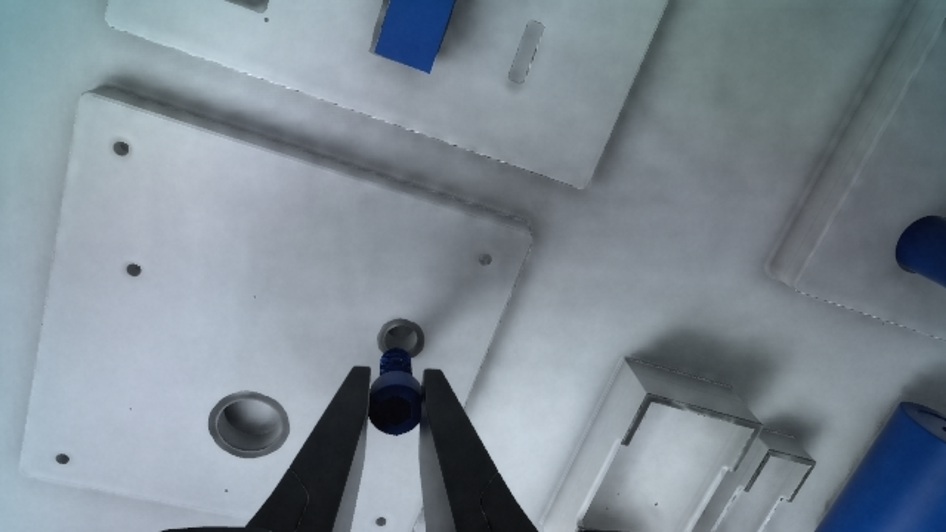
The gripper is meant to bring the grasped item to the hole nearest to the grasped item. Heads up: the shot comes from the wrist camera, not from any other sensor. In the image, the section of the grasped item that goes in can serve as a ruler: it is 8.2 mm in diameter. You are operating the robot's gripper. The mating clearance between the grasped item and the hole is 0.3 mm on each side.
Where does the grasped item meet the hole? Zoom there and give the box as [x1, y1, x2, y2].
[300, 300, 450, 450]
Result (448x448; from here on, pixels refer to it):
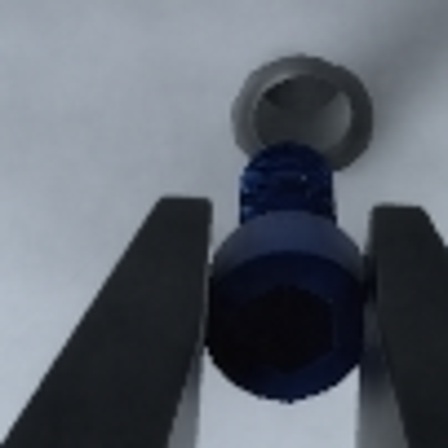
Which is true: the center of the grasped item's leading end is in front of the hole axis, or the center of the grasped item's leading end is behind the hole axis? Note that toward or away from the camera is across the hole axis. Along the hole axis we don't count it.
behind
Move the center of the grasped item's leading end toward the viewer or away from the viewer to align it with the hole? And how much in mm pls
4.3 mm toward
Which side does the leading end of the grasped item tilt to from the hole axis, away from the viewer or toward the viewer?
away
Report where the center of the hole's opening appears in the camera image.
(302, 118)
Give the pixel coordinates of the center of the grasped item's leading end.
(286, 182)
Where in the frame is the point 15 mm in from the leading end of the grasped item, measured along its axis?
(286, 251)
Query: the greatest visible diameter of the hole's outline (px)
98
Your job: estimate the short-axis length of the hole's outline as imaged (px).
85
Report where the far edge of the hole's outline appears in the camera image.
(304, 161)
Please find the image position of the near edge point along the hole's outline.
(301, 75)
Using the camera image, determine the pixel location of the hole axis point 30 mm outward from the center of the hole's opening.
(310, 304)
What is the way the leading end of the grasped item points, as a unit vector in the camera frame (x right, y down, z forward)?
[-0.11, -0.25, 0.96]
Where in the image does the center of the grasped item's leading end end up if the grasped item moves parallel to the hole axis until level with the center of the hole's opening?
(286, 160)
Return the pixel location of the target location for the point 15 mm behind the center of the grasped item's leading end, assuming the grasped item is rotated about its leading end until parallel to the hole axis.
(288, 273)
